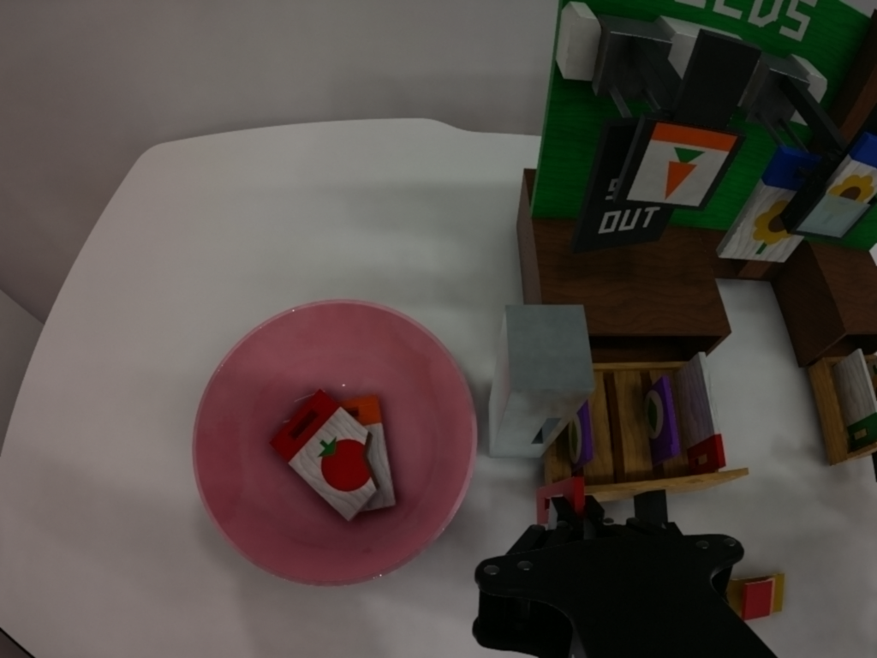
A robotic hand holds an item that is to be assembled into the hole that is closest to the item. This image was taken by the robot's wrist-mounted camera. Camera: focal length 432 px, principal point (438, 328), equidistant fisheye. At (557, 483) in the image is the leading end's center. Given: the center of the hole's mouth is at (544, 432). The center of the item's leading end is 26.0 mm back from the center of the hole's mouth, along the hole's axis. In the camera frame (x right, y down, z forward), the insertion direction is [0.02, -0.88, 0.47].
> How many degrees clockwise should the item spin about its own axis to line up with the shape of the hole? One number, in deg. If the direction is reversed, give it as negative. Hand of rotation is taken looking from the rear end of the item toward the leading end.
-10
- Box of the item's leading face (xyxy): [535, 476, 583, 489]
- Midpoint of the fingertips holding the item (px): (568, 511)
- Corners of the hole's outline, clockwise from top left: (547, 418), (562, 417), (542, 443), (530, 444)
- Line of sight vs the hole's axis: 76°
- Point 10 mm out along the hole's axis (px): (545, 452)
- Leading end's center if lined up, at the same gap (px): (547, 484)
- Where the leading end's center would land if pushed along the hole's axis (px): (554, 431)
